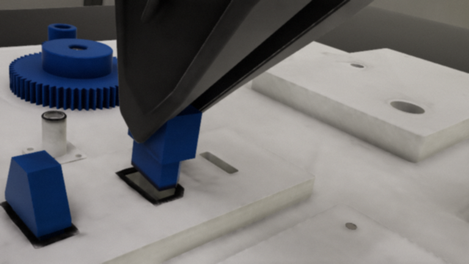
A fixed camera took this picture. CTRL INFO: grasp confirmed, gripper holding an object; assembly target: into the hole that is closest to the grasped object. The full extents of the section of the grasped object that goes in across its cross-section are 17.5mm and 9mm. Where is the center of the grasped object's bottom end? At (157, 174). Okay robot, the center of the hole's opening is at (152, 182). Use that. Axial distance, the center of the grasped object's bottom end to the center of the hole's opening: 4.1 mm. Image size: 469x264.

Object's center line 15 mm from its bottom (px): (162, 131)
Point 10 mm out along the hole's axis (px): (154, 154)
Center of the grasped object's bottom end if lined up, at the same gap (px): (153, 171)
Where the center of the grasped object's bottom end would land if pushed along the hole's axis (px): (156, 185)
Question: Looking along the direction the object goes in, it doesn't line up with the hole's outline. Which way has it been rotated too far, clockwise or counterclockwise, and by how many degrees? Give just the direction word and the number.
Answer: clockwise 5
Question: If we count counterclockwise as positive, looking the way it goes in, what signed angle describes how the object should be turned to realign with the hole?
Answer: 5°
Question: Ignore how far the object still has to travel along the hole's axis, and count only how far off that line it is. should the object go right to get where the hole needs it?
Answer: no
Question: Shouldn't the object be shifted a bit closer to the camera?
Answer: No
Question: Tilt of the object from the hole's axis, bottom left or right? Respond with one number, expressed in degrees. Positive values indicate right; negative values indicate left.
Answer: -2
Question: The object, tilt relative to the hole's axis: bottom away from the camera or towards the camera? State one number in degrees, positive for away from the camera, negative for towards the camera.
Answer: +1
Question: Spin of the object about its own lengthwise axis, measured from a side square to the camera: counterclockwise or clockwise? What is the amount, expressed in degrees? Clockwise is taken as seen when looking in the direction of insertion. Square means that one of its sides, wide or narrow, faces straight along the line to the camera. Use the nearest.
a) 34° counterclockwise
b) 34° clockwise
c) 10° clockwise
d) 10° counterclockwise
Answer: a
